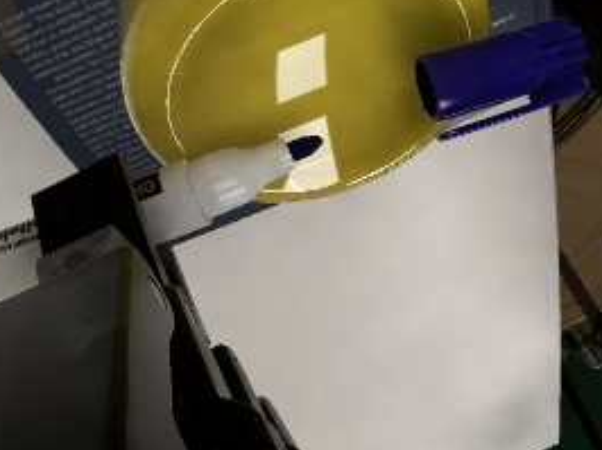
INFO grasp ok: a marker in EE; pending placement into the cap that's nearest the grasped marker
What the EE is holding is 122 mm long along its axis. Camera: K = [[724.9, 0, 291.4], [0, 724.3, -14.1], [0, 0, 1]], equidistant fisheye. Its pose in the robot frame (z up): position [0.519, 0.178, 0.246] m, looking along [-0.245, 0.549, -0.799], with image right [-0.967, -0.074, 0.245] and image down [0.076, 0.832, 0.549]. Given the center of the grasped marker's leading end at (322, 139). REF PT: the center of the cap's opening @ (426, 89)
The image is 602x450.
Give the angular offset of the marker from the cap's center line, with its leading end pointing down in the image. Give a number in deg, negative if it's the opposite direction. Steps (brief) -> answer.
Leading end at (322, 139)
50 mm back along its center line: (106, 227)
If it were straight, that would be at (92, 192)
The difference has a component of 37.0 px down in the image
At about 4.69 px/mm, that's 37.0 / 4.69 = 7.9 mm
Its back end leans asin(7.9 / 50) = 9° that way, so its leading end points up in the image
So: -9
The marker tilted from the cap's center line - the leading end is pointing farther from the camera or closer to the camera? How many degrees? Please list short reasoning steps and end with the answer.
If it were straight, the marker would be seen about 84° from end-on
It's seen about 87° from end-on
Its back end leans 87 - 84 = 3° farther from the camera, so its leading end points closer to the camera
So: closer, 3 degrees
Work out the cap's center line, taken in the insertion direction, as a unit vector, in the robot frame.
[-0.98, -0.19, 0.02]
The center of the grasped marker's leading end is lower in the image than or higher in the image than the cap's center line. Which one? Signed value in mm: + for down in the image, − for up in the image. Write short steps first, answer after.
Leading end at (322, 139), cap at (426, 89)
Gap along the axis ≈ 25.3 mm
Pushed straight in, it lands at (435, 108)
Its miss has a component of 21.5 px down in the image
Scale that way ≈ 4.56 px/mm
Offset = 21.5 / 4.56 = 4.7 mm
So: 4.7
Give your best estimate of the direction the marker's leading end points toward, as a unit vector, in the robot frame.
[-0.94, -0.33, -0.06]
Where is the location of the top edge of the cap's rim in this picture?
(418, 60)
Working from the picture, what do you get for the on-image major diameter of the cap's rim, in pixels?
59 px
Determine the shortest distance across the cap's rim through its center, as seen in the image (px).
15 px
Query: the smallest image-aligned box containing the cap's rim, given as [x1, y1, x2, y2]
[415, 60, 436, 117]
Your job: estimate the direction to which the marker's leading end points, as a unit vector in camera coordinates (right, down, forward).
[0.92, -0.38, 0.10]
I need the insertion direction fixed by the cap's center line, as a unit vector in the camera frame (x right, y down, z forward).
[0.97, -0.22, 0.12]
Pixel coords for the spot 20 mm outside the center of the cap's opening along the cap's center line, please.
(339, 112)
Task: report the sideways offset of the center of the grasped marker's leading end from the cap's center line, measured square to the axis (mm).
5.9 mm
